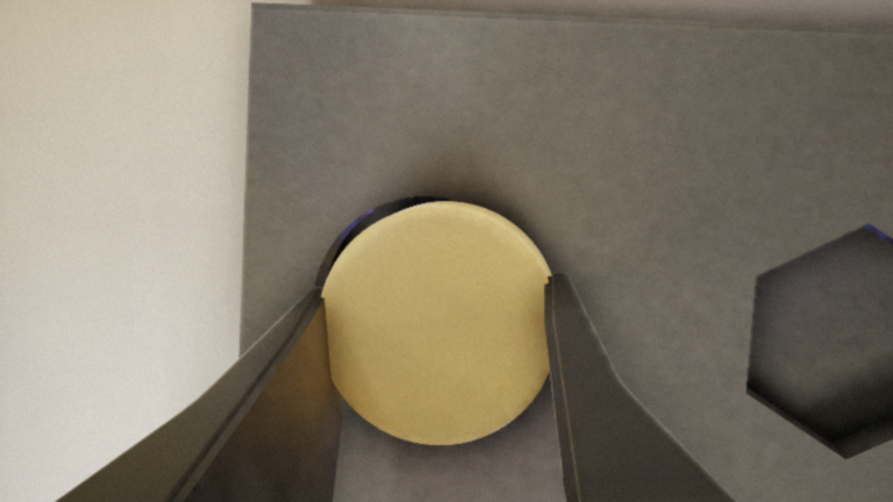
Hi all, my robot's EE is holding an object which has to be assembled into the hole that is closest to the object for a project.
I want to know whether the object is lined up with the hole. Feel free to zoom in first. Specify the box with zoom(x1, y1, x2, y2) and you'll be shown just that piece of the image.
zoom(230, 32, 700, 502)
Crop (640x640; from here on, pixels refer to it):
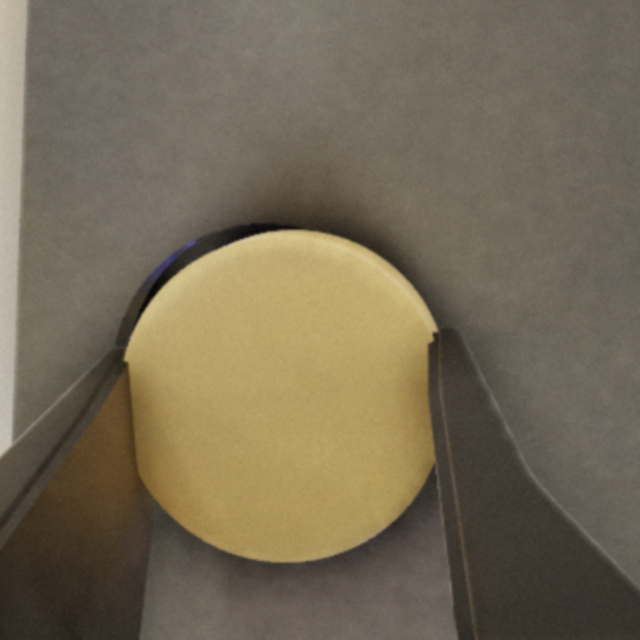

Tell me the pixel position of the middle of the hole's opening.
x=265, y=380

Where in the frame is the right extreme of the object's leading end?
x=447, y=383

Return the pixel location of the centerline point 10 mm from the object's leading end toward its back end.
x=284, y=396

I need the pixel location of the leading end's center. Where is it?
x=295, y=381

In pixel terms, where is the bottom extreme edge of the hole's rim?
x=265, y=534

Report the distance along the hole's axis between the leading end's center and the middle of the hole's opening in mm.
Can't tell exactly from nearly end-on: probably 0 to 9 mm. A side view would help.

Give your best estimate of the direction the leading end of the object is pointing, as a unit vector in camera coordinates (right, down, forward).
[0.11, -0.09, 0.99]

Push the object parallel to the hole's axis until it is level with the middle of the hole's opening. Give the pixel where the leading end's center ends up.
x=296, y=380

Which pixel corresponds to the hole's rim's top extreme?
x=265, y=223

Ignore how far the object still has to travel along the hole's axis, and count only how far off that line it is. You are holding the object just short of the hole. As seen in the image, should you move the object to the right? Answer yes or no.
No

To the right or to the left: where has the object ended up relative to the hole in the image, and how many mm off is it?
To the right, 3.3 mm
